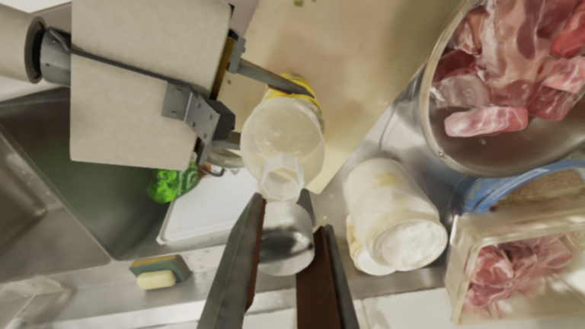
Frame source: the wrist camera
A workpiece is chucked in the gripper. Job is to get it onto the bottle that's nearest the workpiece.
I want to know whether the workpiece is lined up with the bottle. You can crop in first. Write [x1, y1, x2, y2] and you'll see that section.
[200, 120, 350, 270]
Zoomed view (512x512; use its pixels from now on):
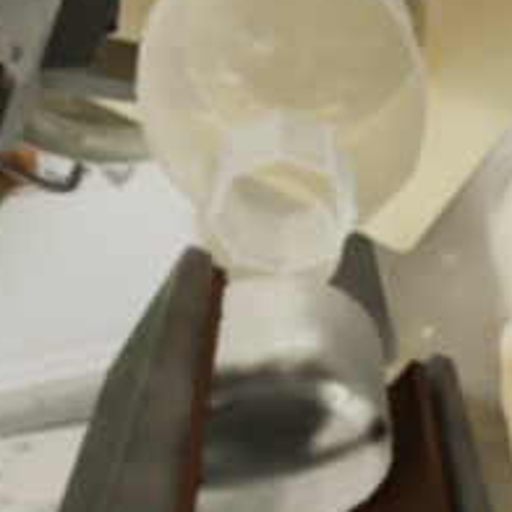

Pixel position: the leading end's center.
(279, 353)

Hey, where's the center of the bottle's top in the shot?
(281, 217)

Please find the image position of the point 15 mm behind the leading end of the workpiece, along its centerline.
(276, 435)

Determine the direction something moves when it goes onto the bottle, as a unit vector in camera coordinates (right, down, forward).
[-0.01, -0.50, 0.86]

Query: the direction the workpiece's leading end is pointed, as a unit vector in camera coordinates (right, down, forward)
[-0.01, -0.51, 0.86]

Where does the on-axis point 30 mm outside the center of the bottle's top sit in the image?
(276, 345)

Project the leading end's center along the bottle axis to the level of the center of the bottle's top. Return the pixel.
(283, 260)

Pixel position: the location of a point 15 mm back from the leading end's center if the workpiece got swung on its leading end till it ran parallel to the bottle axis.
(276, 434)

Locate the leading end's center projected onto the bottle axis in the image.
(277, 306)

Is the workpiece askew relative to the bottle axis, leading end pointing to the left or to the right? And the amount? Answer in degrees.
0 degrees

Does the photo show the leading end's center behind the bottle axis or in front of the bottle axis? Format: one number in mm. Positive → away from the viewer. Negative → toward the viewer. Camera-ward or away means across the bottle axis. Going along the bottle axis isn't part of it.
9.0

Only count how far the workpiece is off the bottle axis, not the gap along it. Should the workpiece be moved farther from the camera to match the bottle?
No
